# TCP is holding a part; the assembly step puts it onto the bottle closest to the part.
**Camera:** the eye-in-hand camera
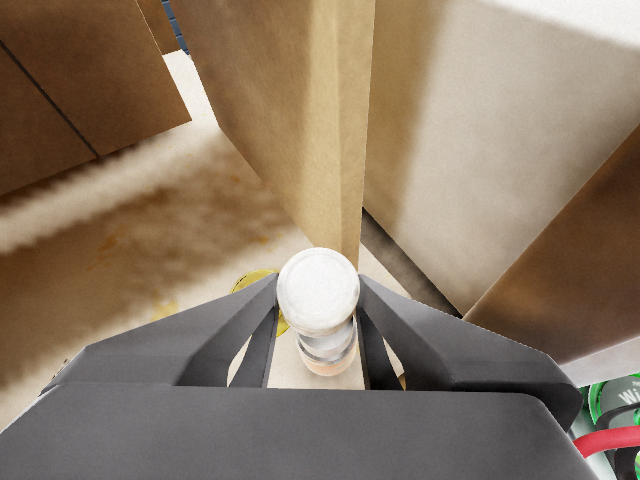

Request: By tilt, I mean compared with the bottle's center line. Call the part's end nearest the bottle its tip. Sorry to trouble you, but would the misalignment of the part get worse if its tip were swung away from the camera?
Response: Yes

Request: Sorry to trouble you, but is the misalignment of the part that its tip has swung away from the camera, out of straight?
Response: Yes

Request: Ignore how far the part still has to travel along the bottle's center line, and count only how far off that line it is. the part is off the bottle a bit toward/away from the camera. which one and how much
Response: away, 7.1 mm

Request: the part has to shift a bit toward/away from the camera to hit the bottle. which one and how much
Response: toward, 7.1 mm

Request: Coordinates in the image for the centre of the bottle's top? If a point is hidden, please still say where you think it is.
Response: (324, 319)

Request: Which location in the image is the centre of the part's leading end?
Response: (317, 296)

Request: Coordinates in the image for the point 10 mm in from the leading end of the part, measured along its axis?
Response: (318, 288)

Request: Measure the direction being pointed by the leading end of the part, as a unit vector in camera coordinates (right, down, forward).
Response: [-0.01, 0.49, 0.87]

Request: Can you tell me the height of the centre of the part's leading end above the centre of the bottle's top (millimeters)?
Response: 7.2 mm

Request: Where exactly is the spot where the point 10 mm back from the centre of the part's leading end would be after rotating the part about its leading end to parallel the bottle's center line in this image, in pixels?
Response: (315, 285)

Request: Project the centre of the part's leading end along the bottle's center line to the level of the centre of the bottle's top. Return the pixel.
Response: (319, 303)
